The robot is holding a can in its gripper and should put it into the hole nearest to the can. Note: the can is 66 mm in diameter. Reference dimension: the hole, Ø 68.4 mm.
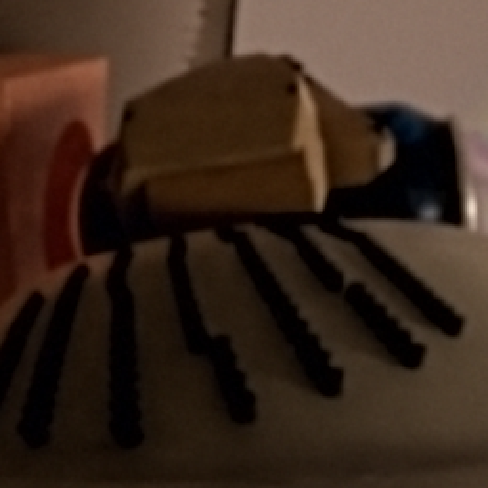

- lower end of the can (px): (116, 222)
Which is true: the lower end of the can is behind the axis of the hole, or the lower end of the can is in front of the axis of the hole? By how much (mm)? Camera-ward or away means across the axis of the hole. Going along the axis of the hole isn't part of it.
Unclear from this view: probably between 13.0 mm in front and 2.0 mm in front. A closer look or another angle would help.
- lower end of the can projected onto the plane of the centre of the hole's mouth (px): (70, 216)
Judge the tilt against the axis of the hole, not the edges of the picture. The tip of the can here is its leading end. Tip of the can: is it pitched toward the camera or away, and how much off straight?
Away, 24°
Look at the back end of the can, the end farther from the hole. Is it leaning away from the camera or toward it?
Toward it
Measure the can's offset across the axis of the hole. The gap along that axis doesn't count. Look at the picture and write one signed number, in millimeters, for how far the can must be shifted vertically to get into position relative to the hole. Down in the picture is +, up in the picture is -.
-3.5 mm
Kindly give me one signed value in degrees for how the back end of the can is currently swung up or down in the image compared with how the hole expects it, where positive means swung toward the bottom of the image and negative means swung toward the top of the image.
-5°
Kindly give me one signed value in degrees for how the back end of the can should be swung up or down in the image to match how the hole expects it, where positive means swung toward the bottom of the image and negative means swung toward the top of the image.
+5°
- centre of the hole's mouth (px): (74, 208)
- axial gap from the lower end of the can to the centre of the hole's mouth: 18.1 mm
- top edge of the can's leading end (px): (117, 150)
